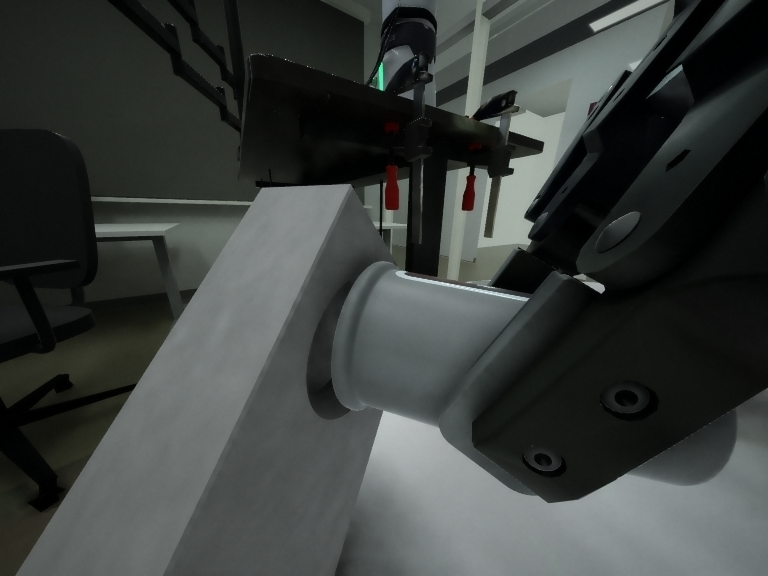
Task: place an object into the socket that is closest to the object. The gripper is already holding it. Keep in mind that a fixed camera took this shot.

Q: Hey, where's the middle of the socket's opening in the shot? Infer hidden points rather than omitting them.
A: (359, 343)
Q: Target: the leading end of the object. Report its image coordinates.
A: (371, 331)
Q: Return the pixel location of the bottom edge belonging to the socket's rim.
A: (336, 418)
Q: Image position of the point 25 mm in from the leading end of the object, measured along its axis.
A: (451, 352)
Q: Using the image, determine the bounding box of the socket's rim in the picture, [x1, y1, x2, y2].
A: [306, 273, 390, 419]
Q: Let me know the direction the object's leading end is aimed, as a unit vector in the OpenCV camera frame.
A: [-0.91, -0.16, 0.38]
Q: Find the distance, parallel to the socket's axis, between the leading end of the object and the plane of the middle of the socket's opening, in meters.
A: 0.0033 m
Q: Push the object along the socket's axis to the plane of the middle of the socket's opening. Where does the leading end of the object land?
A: (362, 328)
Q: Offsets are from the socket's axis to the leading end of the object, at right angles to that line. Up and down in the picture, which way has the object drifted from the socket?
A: Up
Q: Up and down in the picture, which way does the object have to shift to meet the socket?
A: Down
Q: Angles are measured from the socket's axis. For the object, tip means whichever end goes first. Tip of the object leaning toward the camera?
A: Yes
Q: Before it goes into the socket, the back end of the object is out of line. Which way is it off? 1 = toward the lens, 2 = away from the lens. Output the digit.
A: 2
